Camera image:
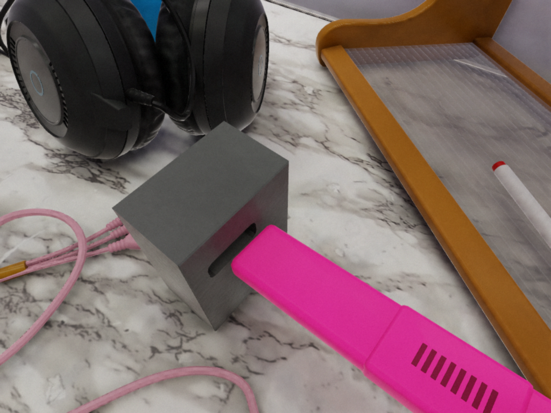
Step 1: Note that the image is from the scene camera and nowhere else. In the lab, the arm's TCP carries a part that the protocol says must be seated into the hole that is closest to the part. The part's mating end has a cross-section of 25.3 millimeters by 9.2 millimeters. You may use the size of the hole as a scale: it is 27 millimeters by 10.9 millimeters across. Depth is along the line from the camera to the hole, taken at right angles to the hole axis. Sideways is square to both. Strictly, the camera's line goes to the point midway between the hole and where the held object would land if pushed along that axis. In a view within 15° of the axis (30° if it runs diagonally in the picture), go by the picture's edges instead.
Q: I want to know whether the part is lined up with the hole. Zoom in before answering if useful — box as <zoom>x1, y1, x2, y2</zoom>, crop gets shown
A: <zoom>180, 93, 500, 413</zoom>
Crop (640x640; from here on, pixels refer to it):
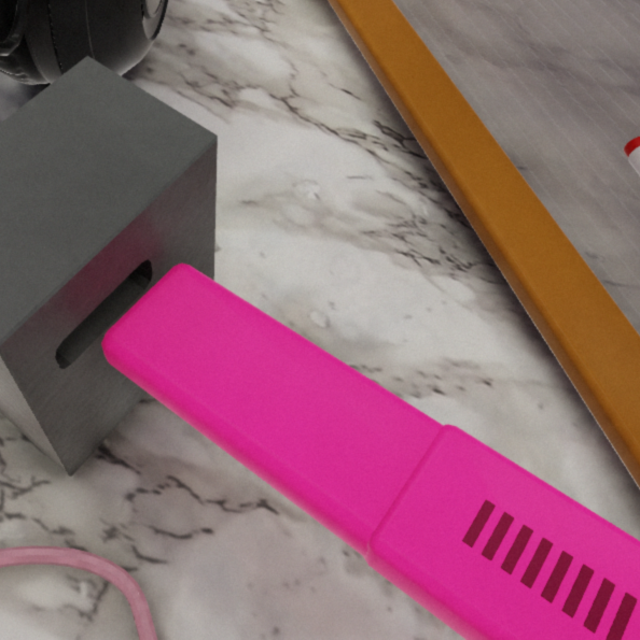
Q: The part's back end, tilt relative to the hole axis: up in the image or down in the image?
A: up
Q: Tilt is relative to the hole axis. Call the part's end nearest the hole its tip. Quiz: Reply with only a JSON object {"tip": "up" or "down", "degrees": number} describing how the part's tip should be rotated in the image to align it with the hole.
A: {"tip": "up", "degrees": 2}
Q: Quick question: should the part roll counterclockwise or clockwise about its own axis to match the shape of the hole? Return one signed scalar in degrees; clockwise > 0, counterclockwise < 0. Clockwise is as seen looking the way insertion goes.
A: -4
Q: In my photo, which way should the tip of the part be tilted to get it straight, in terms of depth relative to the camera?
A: Toward the camera
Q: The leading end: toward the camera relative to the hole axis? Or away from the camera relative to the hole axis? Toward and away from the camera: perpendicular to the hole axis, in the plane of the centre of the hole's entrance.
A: away
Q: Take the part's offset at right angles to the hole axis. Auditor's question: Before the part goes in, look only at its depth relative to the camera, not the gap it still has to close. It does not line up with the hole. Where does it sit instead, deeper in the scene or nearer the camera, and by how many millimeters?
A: Deeper in the scene, 3.3 mm
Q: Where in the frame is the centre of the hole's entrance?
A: [106, 313]
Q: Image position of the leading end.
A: [140, 306]
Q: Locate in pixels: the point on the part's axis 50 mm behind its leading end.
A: [356, 455]
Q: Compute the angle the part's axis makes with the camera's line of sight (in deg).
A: 63°
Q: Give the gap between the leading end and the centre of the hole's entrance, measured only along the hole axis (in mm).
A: 3.6 mm
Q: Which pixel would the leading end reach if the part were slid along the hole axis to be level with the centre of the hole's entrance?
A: [127, 296]
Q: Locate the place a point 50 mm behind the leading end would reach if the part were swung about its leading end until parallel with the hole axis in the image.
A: [351, 467]
